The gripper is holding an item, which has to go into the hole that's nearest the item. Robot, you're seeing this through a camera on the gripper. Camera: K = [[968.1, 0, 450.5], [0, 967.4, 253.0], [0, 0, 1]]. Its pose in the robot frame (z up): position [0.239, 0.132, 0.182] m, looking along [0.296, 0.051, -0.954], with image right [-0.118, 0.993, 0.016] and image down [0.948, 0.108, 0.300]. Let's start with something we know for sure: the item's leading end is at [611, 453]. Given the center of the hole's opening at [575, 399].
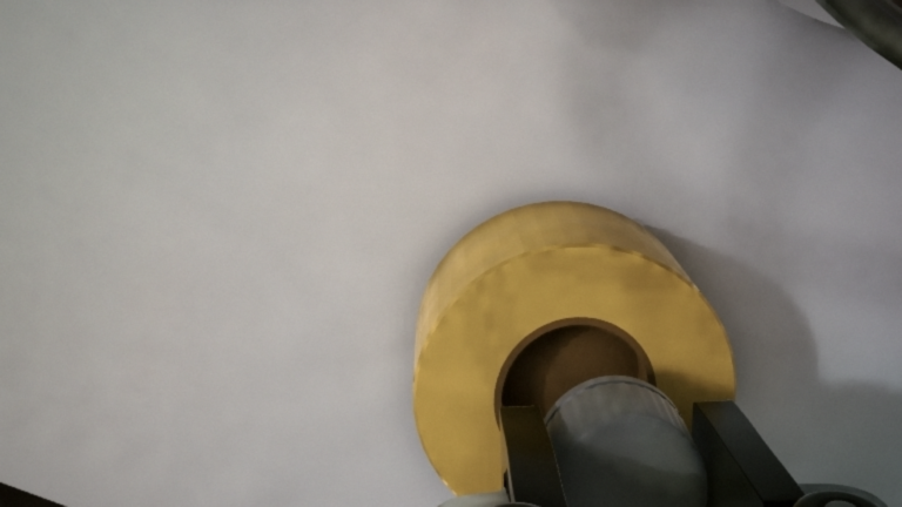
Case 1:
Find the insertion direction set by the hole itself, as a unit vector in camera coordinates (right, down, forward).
[-0.02, -0.30, 0.95]

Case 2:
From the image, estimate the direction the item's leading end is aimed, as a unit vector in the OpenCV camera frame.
[0.00, -0.24, 0.97]

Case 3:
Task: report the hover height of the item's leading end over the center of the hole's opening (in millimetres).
15.2 mm

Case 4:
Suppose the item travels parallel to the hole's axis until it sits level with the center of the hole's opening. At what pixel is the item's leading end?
[597, 414]

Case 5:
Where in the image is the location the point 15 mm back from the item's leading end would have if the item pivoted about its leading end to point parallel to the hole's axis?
[627, 498]

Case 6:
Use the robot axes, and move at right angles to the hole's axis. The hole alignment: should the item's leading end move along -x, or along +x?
-x

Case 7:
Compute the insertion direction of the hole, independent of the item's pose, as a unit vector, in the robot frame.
[0.00, 0.00, -1.00]

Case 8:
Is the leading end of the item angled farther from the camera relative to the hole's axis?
Yes

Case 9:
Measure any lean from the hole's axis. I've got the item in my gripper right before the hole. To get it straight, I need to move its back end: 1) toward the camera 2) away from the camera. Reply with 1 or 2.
2

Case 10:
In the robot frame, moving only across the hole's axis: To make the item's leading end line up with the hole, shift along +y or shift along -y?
-y

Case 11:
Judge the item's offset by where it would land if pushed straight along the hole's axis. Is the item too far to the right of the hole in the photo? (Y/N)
Y

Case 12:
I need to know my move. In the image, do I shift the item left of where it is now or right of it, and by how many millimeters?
Left of it, 3.1 mm

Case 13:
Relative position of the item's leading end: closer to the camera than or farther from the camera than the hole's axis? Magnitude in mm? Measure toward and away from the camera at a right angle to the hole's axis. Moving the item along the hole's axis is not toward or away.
Farther, 4.4 mm

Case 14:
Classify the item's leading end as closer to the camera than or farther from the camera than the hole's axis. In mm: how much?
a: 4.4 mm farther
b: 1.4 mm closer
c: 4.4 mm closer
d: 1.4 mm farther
a

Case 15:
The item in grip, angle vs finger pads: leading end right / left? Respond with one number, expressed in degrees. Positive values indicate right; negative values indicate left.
1

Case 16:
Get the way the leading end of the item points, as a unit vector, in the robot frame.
[0.06, 0.02, -1.00]
